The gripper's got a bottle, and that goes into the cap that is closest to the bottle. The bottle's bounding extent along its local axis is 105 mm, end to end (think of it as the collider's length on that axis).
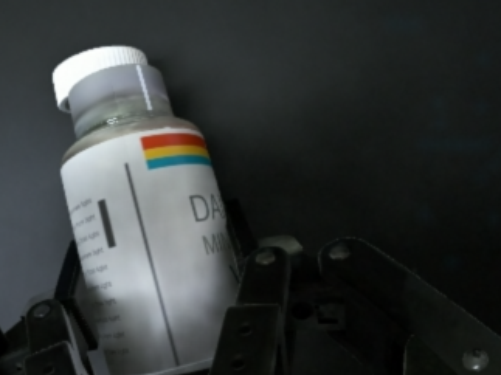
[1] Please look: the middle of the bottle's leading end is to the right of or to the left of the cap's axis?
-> right
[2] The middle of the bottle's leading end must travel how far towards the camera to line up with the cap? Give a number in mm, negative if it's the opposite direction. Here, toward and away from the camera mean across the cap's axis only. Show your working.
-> Leading end at [115, 88], cap at [106, 97]
Gap along the axis ≈ 4.2 mm
Pushed straight in, it lands at [112, 77]
Its miss has a component of 17.7 px nearer to the camera
Scale that way ≈ 0.8 px/mm
Offset = 17.7 / 0.8 = 22.1 mm
Final answer: -22.1
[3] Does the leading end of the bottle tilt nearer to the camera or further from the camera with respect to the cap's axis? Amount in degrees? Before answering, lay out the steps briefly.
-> If it were straight, the bottle would be seen about 72° from end-on
It's seen about 65° from end-on
Its tail end leans 72 - 65 = 7° nearer to the camera, so its leading end points further from the camera
Final answer: further, 7°
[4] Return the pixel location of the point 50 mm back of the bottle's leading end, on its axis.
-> [149, 222]
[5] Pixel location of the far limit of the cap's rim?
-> [109, 108]
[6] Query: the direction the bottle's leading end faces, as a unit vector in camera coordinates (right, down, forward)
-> [-0.25, -0.95, 0.19]
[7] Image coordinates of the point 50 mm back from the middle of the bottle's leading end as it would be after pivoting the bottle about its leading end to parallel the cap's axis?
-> [147, 224]
